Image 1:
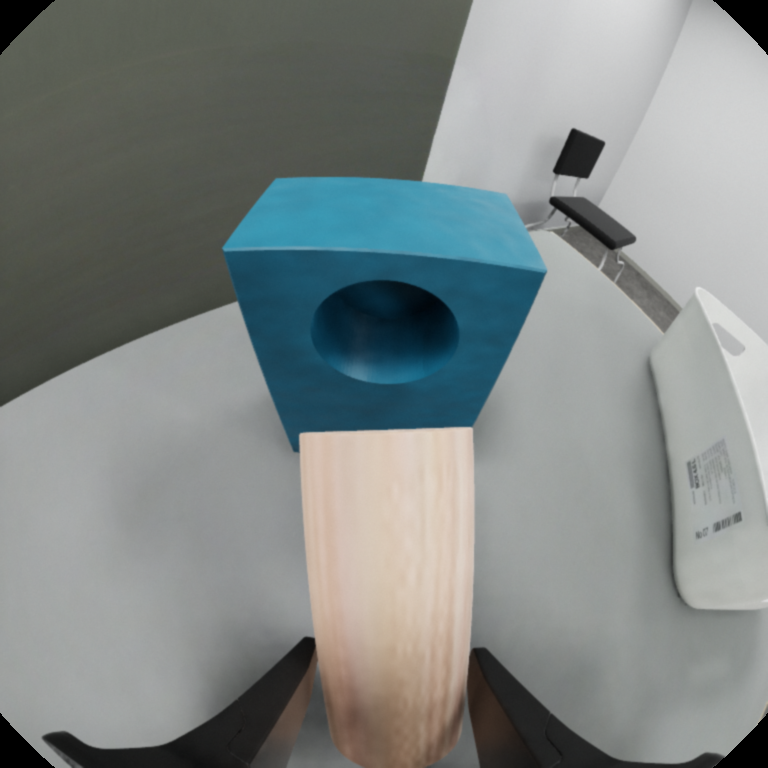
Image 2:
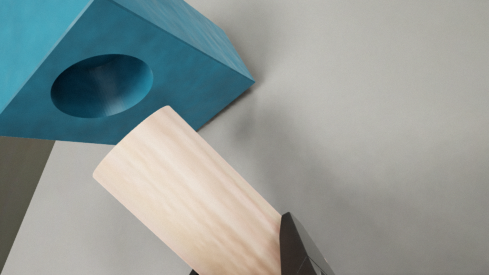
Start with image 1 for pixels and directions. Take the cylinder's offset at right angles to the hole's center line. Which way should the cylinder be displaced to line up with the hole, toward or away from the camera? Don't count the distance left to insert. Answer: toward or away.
toward
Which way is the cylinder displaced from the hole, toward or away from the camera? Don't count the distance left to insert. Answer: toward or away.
away
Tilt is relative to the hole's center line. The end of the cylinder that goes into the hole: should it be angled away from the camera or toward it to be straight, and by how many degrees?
Away from the camera, 29°
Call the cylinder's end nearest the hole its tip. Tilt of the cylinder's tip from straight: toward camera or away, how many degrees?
Toward, 29°
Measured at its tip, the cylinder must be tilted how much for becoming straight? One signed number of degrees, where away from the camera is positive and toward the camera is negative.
+29°
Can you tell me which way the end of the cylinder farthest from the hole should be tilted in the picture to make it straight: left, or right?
Left
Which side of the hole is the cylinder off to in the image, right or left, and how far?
Right, 2 mm
